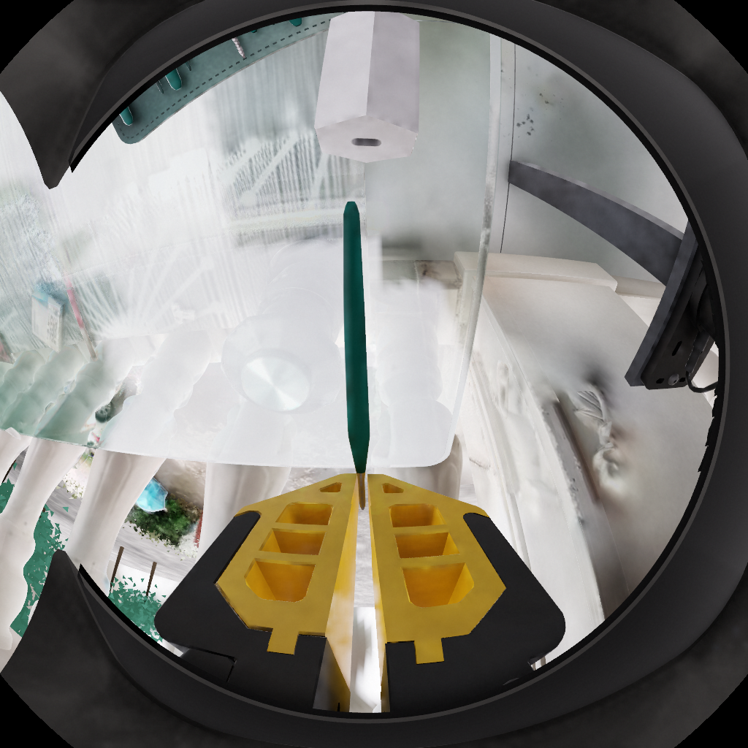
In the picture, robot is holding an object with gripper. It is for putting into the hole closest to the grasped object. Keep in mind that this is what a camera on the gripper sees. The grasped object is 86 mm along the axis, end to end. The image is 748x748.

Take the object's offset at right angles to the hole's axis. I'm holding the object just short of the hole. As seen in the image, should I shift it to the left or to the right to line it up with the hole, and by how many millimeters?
To the right, 2.6 mm

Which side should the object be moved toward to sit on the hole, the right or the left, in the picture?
right

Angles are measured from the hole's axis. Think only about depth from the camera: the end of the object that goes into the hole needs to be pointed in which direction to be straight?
Away from the camera

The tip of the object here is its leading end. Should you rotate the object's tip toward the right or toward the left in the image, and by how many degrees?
Toward the right, 4.8°

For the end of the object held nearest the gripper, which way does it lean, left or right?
right

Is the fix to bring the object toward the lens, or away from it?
Away from the lens, 4.6 mm.

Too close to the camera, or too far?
Too close.

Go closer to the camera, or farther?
Farther.
